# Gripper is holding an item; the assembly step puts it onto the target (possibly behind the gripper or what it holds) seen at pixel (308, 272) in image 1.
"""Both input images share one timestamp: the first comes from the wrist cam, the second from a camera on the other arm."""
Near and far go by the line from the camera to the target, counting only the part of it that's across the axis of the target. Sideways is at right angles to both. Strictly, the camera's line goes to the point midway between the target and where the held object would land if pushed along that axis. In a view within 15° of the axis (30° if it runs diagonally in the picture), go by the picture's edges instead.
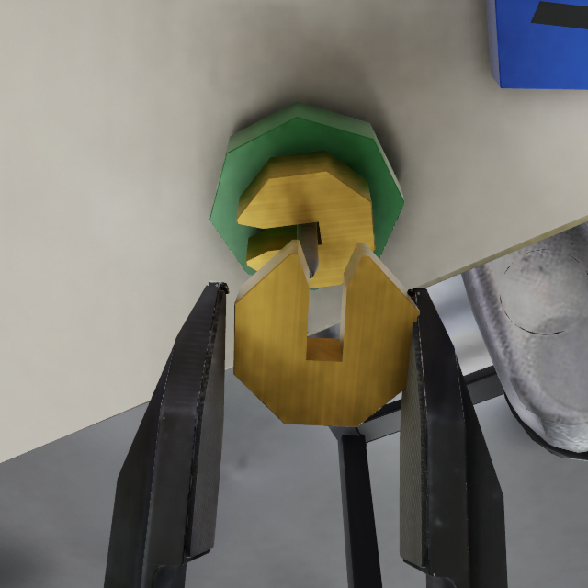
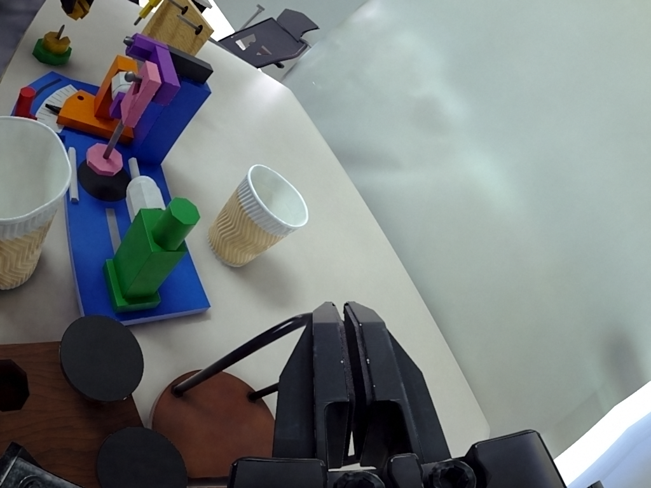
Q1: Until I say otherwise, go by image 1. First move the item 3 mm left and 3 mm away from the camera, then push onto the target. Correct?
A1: No. Swing the item's rear end 19° away from the camera, pivoting on its leading end. Then make that move, and guide it straight on.
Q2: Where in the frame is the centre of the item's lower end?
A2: [323, 322]
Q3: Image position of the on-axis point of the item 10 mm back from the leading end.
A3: [324, 338]
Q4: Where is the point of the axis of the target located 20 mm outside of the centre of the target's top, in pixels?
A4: [309, 322]
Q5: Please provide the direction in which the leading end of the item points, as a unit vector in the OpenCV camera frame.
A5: [0.03, -0.28, 0.96]
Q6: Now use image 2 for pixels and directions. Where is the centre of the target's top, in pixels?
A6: [63, 25]
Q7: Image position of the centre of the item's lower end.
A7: [72, 10]
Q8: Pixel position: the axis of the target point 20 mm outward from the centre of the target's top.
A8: [70, 11]
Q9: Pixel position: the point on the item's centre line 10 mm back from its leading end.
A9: [77, 4]
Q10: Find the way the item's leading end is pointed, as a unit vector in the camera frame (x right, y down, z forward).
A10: [-0.90, 0.40, 0.19]
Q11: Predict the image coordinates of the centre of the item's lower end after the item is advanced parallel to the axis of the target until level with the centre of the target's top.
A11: [63, 26]
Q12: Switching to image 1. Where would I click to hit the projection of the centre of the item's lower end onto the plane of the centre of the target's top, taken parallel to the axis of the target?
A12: [320, 263]
